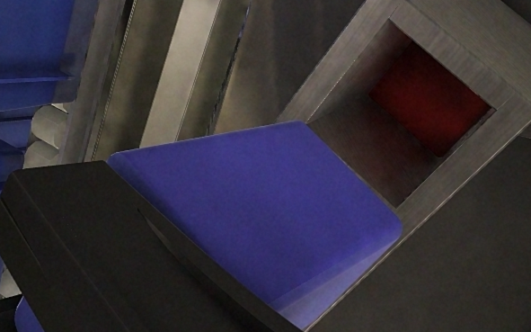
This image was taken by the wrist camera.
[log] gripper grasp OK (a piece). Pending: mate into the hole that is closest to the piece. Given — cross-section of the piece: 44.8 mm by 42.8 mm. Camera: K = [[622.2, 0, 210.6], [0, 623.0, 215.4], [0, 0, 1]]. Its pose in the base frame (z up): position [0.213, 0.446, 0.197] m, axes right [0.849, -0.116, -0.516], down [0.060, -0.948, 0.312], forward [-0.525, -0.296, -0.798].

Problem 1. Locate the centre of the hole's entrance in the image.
[392, 118]
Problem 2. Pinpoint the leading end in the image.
[302, 224]
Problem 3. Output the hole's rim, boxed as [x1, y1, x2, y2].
[304, 19, 495, 209]
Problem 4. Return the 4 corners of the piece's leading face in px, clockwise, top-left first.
[296, 113], [409, 227], [307, 327], [215, 222]
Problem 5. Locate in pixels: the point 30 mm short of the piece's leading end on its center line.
[240, 251]
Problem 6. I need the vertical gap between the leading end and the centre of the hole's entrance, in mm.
60.8 mm
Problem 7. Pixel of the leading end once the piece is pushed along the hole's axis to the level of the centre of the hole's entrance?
[369, 169]
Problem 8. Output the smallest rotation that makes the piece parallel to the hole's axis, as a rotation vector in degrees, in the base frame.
[6, 6, 0]
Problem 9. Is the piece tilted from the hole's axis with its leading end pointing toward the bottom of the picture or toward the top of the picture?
down
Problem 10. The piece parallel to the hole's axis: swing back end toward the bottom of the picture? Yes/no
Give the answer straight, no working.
yes
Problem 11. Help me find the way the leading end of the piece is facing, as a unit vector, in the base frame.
[0.11, -0.10, -0.99]
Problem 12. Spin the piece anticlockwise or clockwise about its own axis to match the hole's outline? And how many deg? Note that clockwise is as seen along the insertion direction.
clockwise, 1°
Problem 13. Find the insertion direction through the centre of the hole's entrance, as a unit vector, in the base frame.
[0.00, 0.00, -1.00]
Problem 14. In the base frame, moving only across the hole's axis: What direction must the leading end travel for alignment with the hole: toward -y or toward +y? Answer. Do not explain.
+y
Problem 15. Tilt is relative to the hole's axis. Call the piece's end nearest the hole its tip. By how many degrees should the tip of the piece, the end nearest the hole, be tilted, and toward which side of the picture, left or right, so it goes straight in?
7° to the left
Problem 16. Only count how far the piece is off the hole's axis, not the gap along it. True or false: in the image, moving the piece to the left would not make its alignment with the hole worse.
False
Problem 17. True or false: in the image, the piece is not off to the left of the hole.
False
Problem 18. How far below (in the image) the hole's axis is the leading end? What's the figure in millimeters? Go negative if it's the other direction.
+19.5
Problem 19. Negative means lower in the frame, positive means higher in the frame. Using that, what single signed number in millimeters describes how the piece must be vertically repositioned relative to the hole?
+19.5 mm
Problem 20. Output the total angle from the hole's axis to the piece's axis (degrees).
8°
